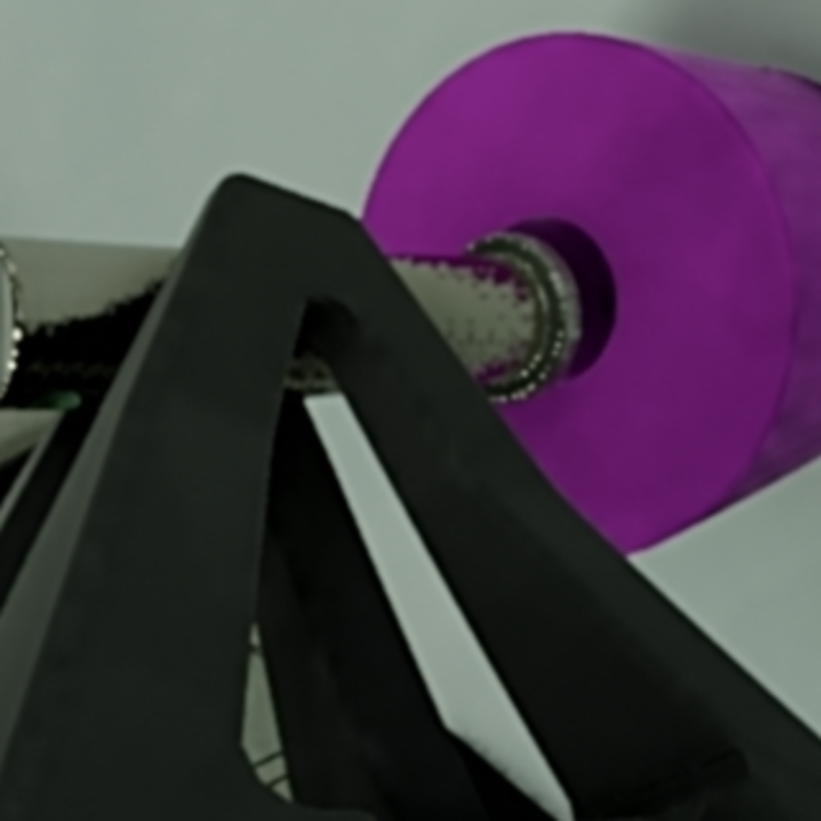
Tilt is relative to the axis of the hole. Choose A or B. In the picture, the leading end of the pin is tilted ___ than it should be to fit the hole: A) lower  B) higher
A
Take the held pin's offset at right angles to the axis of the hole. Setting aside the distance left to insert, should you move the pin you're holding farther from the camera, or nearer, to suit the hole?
Farther
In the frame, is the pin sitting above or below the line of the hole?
Below
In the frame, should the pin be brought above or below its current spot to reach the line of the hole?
Above
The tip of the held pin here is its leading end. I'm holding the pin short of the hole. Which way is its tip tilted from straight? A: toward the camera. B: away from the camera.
A
